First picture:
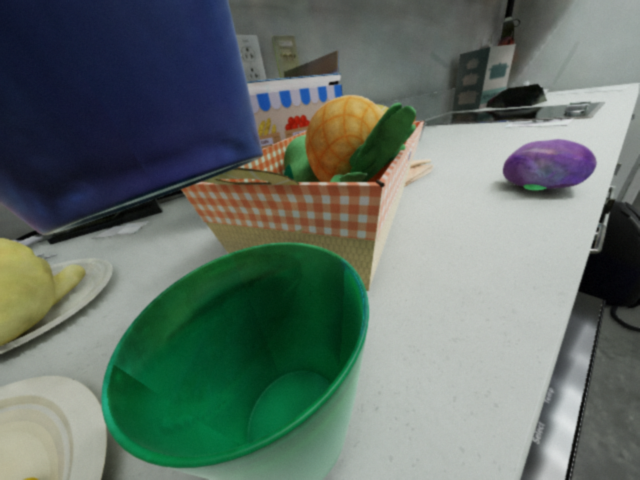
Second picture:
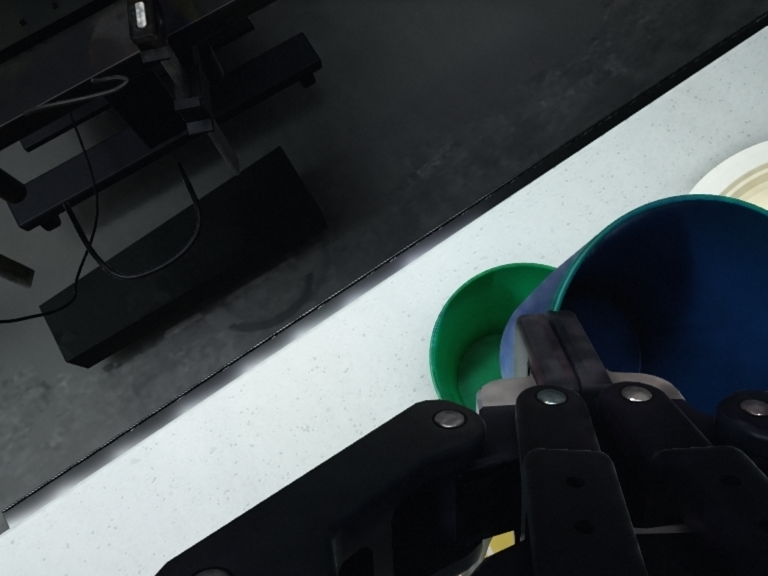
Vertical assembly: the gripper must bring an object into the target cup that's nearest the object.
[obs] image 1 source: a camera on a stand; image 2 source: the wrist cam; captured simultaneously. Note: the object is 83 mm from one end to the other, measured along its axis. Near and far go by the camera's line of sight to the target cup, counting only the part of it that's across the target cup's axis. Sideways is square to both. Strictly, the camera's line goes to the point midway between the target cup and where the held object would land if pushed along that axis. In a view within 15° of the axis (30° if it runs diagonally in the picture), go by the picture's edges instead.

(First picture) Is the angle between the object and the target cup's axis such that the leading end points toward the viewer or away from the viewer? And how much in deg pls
Toward, 12°
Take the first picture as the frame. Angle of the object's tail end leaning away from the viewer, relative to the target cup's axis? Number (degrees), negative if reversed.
12
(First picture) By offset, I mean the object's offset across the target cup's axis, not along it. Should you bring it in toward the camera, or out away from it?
In toward the camera
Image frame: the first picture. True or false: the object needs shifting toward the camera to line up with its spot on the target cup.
True
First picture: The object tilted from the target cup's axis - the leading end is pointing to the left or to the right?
Right
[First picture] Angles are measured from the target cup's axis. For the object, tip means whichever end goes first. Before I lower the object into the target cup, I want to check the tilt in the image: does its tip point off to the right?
Yes
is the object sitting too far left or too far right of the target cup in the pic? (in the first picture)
too far left
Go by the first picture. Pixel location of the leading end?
(173,190)
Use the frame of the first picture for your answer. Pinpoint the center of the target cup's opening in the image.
(246,305)
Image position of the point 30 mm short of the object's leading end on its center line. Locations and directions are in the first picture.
(96,59)
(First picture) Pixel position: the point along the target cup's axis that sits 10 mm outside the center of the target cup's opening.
(237,282)
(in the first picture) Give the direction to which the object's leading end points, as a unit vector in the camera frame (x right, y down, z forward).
[0.33, 0.87, 0.36]
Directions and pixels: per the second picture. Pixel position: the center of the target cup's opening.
(527,357)
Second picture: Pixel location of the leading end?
(571,357)
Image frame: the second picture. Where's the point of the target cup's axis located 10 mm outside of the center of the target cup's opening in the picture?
(531,353)
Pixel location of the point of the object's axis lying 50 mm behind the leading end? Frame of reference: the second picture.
(641,360)
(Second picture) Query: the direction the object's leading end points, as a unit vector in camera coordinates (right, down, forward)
[-0.13, 0.08, 0.99]
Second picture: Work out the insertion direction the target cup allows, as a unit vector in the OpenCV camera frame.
[0.04, 0.24, 0.97]
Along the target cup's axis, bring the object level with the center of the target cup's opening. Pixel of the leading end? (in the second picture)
(550,372)
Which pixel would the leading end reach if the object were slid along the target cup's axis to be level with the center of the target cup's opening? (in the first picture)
(224,297)
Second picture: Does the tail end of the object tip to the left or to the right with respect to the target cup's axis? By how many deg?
Right, 10°
